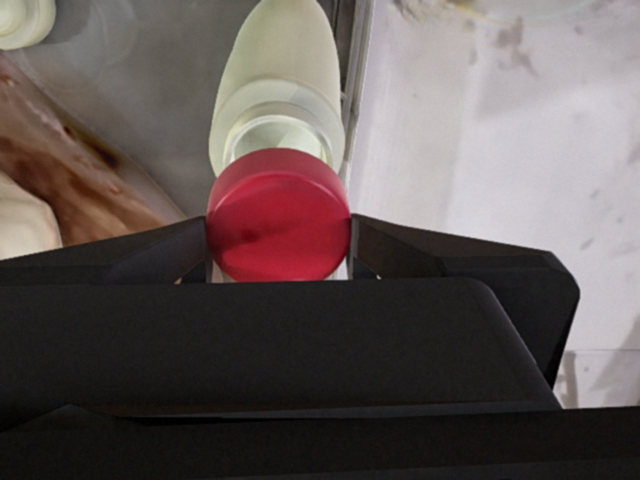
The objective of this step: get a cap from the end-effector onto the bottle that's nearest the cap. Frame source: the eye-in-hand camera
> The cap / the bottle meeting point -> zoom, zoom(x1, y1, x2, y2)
zoom(130, 20, 420, 310)
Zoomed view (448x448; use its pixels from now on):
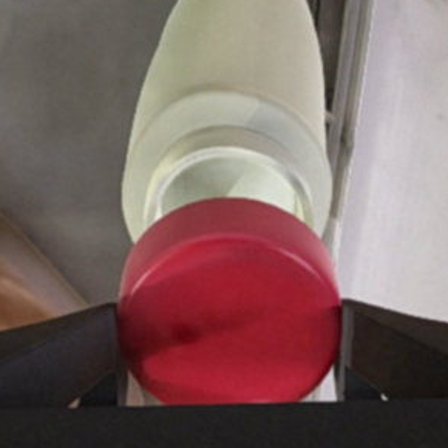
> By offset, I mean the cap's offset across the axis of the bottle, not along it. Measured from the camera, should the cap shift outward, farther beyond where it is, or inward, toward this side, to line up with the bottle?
Inward
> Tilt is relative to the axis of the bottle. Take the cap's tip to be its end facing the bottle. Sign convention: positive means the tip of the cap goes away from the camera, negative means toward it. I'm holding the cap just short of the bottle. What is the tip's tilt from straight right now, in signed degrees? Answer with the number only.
-9
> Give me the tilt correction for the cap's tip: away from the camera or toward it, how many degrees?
Away from the camera, 9°
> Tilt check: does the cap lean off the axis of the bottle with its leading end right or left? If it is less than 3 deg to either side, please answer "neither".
neither
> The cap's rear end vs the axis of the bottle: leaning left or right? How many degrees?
Left, 1 deg
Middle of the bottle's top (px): (229, 231)
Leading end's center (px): (230, 294)
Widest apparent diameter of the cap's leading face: 215 px
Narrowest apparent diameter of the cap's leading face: 183 px
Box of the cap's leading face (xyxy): [122, 196, 337, 380]
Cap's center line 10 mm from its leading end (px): (230, 326)
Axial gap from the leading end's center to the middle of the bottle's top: 16 mm
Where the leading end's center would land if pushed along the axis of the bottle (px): (229, 262)
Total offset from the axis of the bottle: 6 mm
